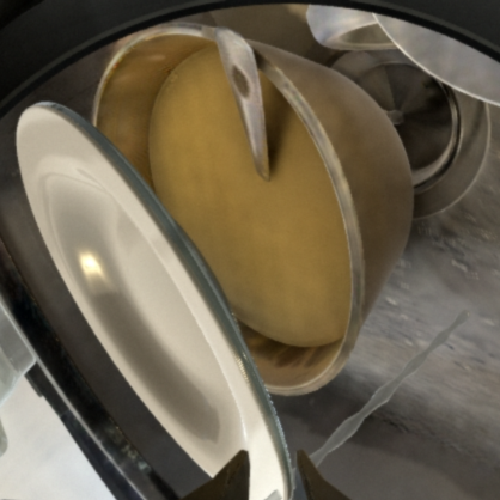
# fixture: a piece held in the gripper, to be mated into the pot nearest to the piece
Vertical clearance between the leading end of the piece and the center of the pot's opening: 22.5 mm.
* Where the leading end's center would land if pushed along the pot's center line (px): (208, 277)
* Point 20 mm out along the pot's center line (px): (154, 246)
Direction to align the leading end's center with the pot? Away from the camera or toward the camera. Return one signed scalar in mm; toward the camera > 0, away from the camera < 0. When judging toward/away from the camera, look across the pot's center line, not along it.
5.7
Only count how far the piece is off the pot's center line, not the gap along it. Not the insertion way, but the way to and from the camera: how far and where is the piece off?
5.7 mm too far from the camera
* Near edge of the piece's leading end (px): (223, 283)
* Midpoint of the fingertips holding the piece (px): (270, 446)
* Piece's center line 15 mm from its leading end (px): (146, 315)
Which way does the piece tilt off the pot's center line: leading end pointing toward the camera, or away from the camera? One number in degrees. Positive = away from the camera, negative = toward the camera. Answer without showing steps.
-3
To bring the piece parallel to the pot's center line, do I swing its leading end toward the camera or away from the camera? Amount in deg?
3 deg away
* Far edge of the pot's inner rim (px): (136, 267)
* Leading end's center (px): (172, 298)
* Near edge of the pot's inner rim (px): (322, 152)
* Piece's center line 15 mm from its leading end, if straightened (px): (147, 314)
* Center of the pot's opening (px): (189, 229)
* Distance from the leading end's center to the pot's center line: 27.4 mm
